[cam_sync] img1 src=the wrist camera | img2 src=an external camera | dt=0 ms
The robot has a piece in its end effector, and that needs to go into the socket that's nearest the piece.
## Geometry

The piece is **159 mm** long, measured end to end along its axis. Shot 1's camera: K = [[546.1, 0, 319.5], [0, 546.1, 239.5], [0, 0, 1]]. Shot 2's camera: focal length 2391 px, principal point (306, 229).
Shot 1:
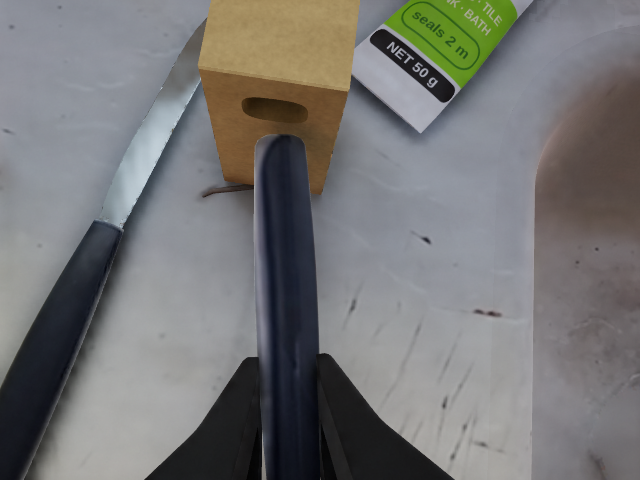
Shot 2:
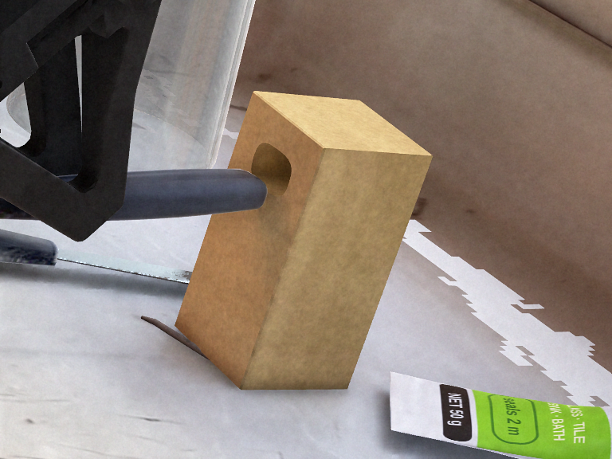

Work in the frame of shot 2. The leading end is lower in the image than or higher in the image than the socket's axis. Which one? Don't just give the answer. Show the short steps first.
Leading end at (256, 188), socket at (271, 169)
Gap along the axis ≈ 4.2 mm
Pushed straight in, it lands at (269, 189)
Its miss has a component of 19.6 px down in the image
Scale that way ≈ 4.06 px/mm
Offset = 19.6 / 4.06 = 4.8 mm
So: Lower
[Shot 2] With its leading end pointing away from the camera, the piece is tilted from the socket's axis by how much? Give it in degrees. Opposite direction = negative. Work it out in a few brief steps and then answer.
Leading end at (256, 188)
50 mm back along its center line: (105, 198)
If it were straight, that would be at (85, 178)
The difference has a component of 18.2 px towards the camera
At about 2.4 px/mm, that's 18.2 / 2.4 = 7.6 mm
Its back end leans asin(7.6 / 50) = 9° that way, so its leading end points away from the camera
So: 9
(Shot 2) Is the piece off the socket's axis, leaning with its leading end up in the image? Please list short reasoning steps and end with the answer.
Leading end at (256, 188)
50 mm back along its center line: (105, 198)
If it were straight, that would be at (85, 178)
The difference has a component of 18.2 px down in the image
At about 4.33 px/mm, that's 18.2 / 4.33 = 4.2 mm
Its back end leans asin(4.2 / 50) = 5° that way, so its leading end points up in the image
So: Yes
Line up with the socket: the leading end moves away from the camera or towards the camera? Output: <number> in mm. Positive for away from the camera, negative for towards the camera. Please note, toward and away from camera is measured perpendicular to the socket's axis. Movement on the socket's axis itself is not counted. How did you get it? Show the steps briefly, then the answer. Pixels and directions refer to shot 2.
Shot 2: leading end at (256, 188), socket at (271, 169)
Shot 1: leading end at (279, 136), socket at (274, 110)
Let g be the gap along the axis, d the offset away from shot 2's camera, and s the offset downward in shot 2
s ≈ 4.8 mm
In shot 2 it looks 3.4 mm out along the axis: 0.79 g + 0.61 d = 3.4
In shot 1 it looks 2.1 mm across the axis (right is positive): -0.88 d + 0.47 s = 2.1
Solving: g = 4.2 mm, d = 0.2 mm
So: -0.2
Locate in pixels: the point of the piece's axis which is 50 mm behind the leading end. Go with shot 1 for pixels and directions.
(287, 343)
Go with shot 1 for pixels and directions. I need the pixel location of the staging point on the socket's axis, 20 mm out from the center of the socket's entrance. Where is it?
(262, 189)
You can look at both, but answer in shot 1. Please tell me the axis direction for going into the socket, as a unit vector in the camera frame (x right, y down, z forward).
[0.12, -0.96, 0.26]
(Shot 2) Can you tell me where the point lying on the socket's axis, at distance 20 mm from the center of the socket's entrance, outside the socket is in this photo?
(205, 165)
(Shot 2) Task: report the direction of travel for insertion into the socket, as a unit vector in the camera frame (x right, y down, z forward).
[0.78, 0.04, 0.62]
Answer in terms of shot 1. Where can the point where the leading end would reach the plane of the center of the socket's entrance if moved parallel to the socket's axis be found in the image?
(282, 120)
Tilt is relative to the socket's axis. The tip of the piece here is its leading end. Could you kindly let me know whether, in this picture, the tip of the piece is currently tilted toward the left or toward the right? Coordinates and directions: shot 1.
The tip is tilted toward the left.
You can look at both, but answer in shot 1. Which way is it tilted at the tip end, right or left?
left
